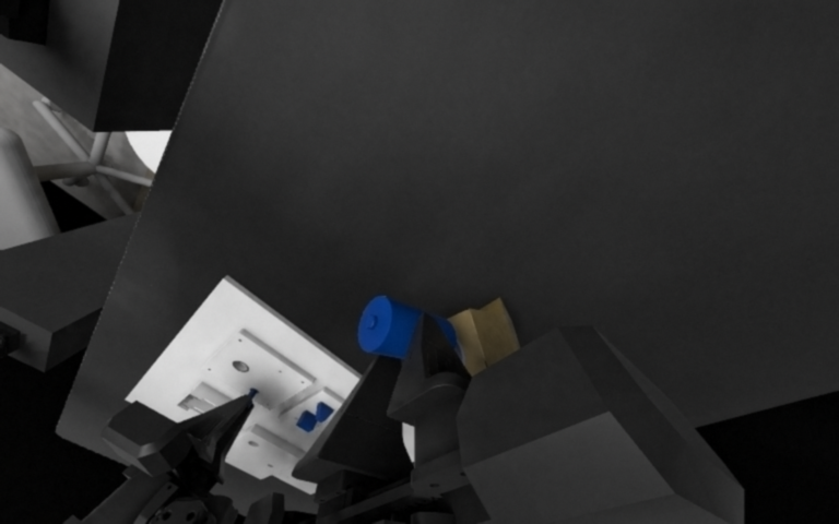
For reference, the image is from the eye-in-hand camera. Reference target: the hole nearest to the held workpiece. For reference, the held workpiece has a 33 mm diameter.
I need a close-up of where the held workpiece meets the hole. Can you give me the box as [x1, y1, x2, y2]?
[320, 260, 470, 410]
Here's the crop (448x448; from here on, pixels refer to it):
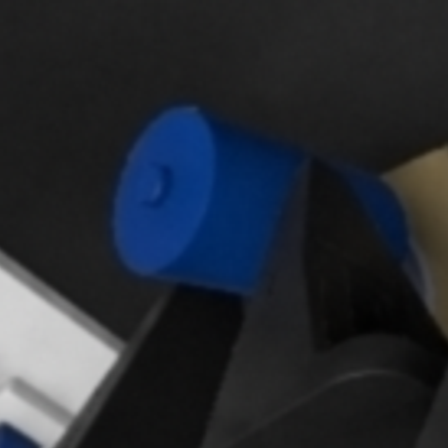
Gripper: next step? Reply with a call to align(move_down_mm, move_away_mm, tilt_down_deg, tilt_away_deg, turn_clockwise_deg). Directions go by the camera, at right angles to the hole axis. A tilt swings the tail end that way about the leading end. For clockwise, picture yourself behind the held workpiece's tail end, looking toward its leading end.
align(12.2, 3.4, 10, -2, 0)
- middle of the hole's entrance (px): (368, 292)
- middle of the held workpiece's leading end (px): (355, 241)
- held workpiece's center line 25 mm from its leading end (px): (281, 220)
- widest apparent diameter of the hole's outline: 151 px
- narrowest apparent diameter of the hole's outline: 109 px
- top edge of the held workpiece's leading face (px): (360, 173)
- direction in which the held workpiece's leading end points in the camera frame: [0.71, 0.38, 0.60]
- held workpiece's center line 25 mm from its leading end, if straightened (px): (282, 239)
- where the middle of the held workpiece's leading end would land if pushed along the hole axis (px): (376, 241)
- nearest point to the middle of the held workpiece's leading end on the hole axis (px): (346, 294)
